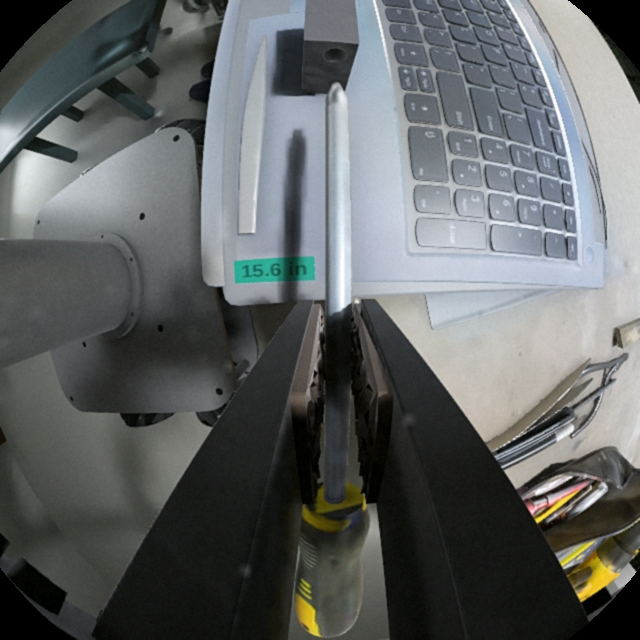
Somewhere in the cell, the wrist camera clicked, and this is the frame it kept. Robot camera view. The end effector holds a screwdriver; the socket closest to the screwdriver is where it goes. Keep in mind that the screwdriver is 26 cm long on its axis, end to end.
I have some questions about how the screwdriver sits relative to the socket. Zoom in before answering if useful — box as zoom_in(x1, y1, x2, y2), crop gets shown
zoom_in(260, 0, 430, 170)
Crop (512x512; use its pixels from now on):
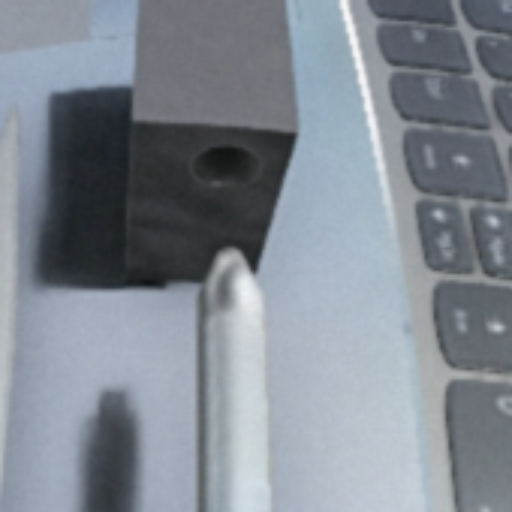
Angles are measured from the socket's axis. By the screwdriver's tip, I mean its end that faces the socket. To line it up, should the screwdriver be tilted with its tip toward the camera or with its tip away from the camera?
Tilt it 5° with its tip toward the camera.
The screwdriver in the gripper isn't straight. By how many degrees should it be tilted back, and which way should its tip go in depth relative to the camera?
5°, tip toward the camera
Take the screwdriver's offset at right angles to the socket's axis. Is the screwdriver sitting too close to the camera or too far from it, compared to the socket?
Too close
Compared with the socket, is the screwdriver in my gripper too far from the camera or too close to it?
It's too close to the camera.
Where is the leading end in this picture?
(229, 249)
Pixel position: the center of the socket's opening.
(226, 167)
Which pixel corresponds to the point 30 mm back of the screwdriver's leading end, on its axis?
(234, 449)
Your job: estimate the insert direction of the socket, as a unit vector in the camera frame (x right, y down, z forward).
[0.00, -0.98, -0.18]
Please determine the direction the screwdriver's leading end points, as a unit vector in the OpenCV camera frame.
[0.00, -1.00, -0.09]
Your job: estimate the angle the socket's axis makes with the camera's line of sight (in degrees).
46 degrees
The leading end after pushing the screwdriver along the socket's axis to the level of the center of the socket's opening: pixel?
(226, 145)
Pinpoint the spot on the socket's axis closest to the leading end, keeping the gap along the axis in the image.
(228, 271)
